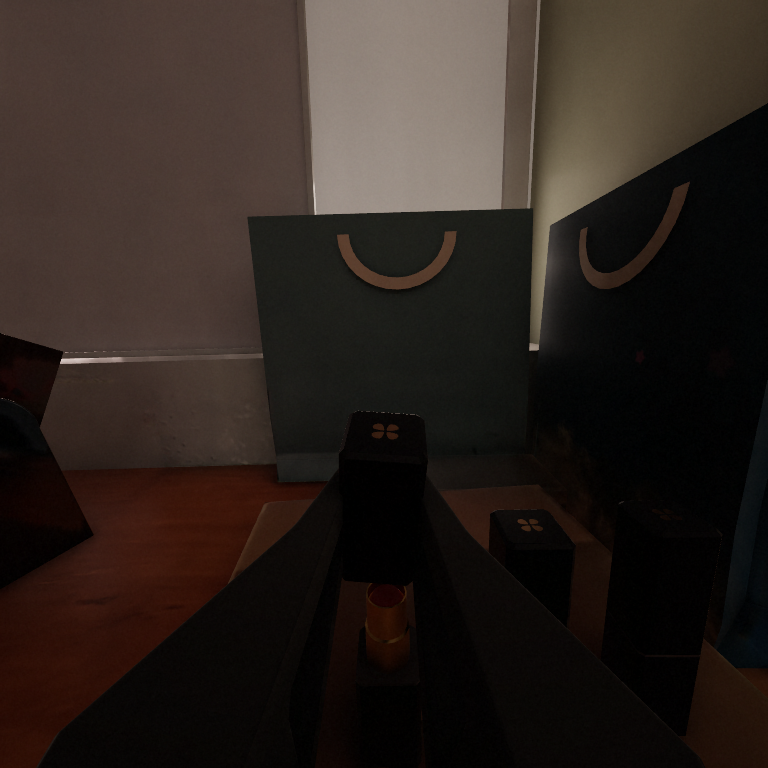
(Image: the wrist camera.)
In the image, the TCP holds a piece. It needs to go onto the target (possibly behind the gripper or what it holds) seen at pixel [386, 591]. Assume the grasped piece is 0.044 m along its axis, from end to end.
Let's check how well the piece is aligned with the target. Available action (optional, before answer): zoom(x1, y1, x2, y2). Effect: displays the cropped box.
zoom(210, 370, 490, 650)
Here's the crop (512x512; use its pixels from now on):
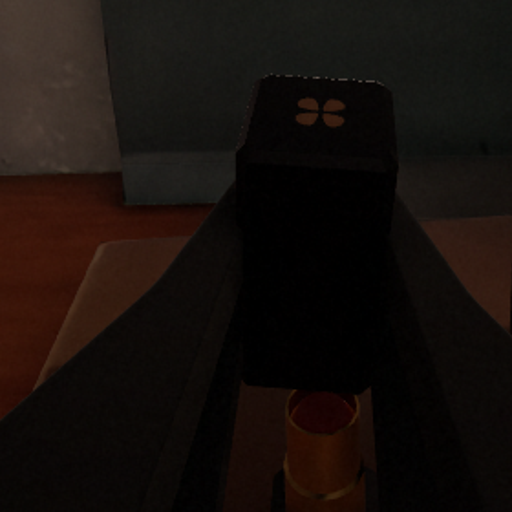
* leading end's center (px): (307, 331)
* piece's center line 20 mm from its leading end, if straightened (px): (304, 221)

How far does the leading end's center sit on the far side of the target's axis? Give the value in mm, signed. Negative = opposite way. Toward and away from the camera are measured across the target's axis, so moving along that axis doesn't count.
-3.1

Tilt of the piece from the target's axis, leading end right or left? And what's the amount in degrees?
4 deg left

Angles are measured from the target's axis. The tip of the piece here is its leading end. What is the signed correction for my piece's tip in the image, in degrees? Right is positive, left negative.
4°

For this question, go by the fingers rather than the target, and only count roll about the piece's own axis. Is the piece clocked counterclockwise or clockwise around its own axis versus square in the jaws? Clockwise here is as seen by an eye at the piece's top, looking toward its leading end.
clockwise
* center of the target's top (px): (322, 405)
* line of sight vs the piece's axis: 38 deg
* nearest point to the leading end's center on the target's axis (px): (319, 318)
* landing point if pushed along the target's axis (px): (311, 420)
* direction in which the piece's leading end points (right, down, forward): [-0.05, 0.89, 0.44]
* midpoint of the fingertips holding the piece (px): (312, 207)
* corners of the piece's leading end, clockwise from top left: (254, 277), (368, 286), (371, 395), (236, 384)
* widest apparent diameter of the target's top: 75 px
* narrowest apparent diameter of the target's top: 57 px

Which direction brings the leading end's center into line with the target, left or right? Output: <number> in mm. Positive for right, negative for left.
2.1

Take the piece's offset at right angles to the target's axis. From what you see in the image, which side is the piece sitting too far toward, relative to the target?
The left

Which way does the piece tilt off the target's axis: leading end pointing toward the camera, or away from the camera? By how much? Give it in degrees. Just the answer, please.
15 deg away

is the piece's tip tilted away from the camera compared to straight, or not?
yes
